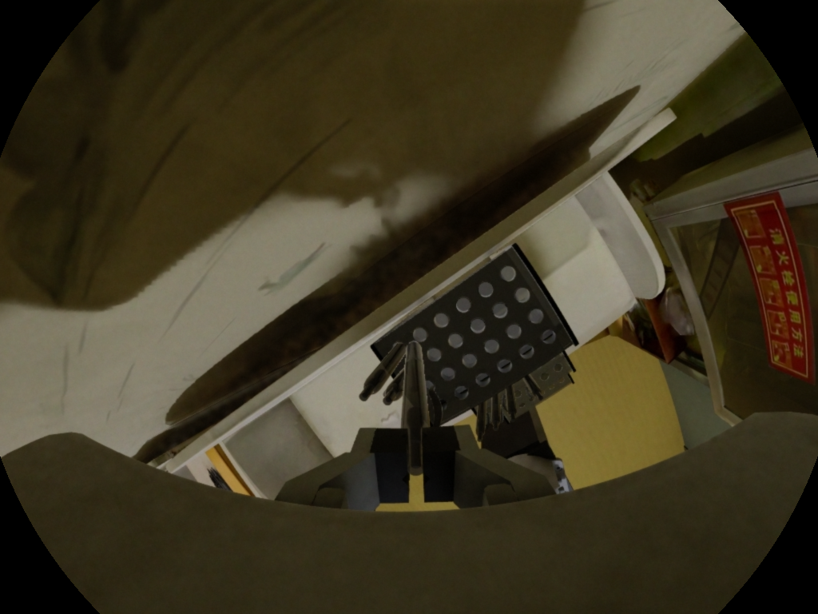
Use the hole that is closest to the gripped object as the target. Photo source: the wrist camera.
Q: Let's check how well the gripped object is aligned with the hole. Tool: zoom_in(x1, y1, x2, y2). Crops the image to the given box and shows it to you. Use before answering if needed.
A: zoom_in(360, 300, 460, 400)
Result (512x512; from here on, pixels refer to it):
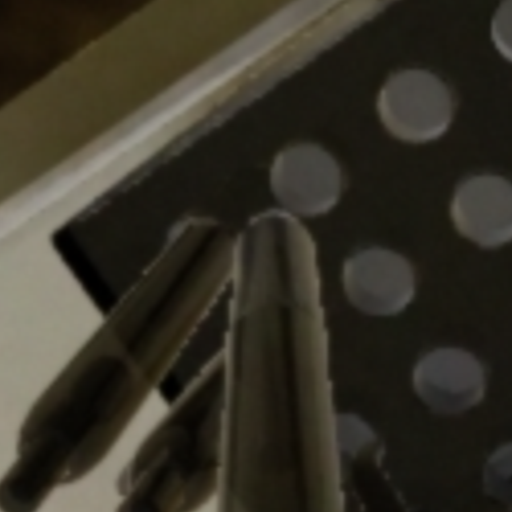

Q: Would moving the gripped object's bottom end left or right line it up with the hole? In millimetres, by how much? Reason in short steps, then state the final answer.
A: Leading end at [274, 220], hole at [305, 180]
Gap along the axis ≈ 15.7 mm
Pushed straight in, it lands at [295, 196]
Its miss has a component of 9.9 px left
Scale that way ≈ 6.49 px/mm
Offset = 9.9 / 6.49 = 1.5 mm
Answer: 1.5 mm right

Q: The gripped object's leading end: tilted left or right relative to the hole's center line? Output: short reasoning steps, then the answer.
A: Leading end at [274, 220]
50 mm back along its center line: [276, 336]
If it were straight, that would be at [180, 328]
The difference has a component of 93.3 px right
At about 8.8 px/mm, that's 93.3 / 8.8 = 10.6 mm
Its rear end leans asin(10.6 / 50) = 12° that way, so its leading end points left
Answer: left

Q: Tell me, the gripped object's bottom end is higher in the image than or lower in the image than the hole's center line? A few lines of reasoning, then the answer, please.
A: Leading end at [274, 220], hole at [305, 180]
Gap along the axis ≈ 15.7 mm
Pushed straight in, it lands at [295, 196]
Its miss has a component of 16.0 px down in the image
Scale that way ≈ 6.43 px/mm
Offset = 16.0 / 6.43 = 2.5 mm
Answer: lower

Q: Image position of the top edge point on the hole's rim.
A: [305, 144]

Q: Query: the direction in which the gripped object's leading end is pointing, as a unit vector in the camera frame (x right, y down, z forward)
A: [0.01, -0.14, 0.99]

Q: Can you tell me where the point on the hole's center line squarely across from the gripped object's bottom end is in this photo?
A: [284, 204]
